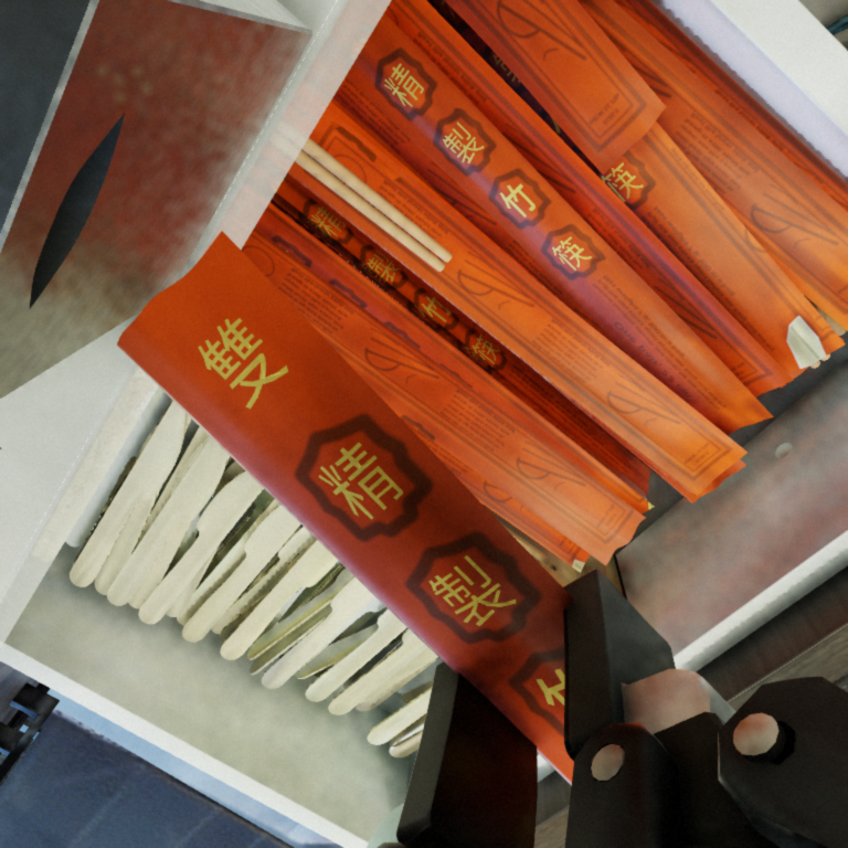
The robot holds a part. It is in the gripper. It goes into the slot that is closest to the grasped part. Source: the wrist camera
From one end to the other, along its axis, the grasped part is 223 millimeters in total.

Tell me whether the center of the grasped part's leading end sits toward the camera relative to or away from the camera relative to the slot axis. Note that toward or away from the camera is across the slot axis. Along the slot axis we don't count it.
Away

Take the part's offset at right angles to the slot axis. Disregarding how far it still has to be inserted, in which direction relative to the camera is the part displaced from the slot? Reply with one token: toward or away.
away

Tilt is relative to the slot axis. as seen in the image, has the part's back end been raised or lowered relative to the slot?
it's been lowered.

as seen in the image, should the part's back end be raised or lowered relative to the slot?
it should be raised.

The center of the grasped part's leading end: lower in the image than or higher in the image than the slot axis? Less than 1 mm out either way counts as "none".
none

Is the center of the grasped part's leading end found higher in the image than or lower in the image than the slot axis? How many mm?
1 mm lower

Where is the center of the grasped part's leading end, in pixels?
[163, 287]

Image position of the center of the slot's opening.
[72, 218]

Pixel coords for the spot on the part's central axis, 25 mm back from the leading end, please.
[280, 405]

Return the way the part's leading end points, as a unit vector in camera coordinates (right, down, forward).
[-0.68, -0.72, -0.17]

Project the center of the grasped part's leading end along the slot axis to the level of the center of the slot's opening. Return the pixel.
[104, 246]

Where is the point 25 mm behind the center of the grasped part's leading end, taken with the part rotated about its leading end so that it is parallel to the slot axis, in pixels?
[299, 382]
